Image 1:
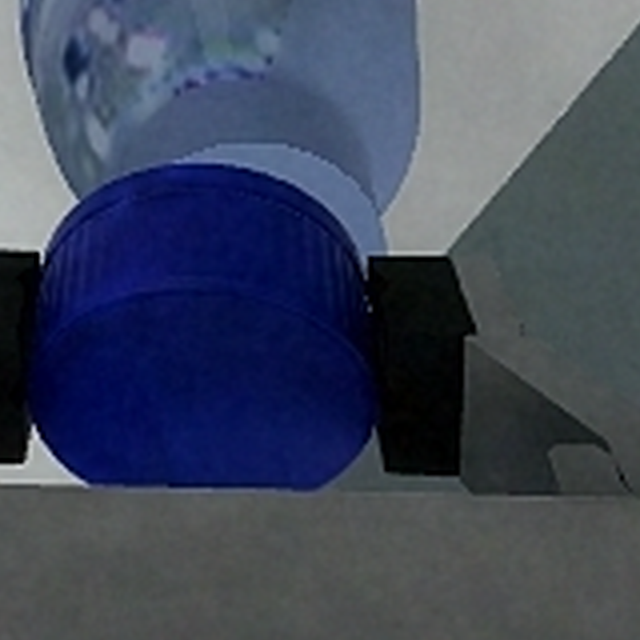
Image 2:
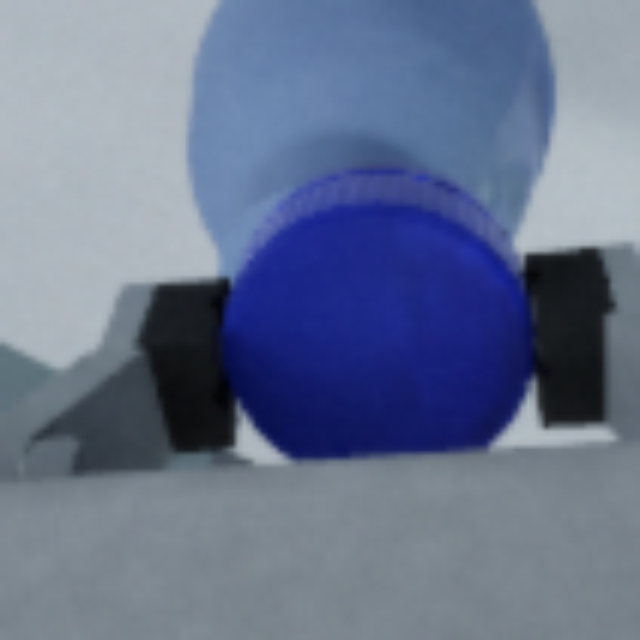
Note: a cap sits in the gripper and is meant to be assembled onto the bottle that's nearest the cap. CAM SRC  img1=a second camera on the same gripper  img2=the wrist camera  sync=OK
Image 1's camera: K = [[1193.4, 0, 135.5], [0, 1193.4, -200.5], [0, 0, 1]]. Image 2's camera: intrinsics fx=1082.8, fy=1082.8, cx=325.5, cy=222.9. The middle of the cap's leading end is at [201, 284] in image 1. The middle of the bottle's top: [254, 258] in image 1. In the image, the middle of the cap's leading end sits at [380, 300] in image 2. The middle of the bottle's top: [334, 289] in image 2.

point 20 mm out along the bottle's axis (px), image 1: [271, 371]
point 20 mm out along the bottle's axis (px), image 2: [319, 370]
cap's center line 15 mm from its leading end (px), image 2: [376, 344]
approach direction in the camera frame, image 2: [0.11, -0.47, 0.88]
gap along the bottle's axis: 0.0043 m
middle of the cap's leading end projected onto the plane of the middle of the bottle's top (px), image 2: [382, 284]
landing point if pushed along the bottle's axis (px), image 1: [200, 262]
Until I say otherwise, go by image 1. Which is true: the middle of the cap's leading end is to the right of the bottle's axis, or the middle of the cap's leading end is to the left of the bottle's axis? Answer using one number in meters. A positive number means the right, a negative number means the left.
-0.0070
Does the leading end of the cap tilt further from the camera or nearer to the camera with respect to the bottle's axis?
nearer
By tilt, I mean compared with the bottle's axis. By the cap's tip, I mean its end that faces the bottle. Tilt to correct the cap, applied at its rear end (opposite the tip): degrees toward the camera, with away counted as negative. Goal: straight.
10°
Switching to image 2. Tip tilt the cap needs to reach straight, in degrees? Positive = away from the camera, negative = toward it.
-11°
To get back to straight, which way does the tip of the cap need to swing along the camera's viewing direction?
Toward the camera
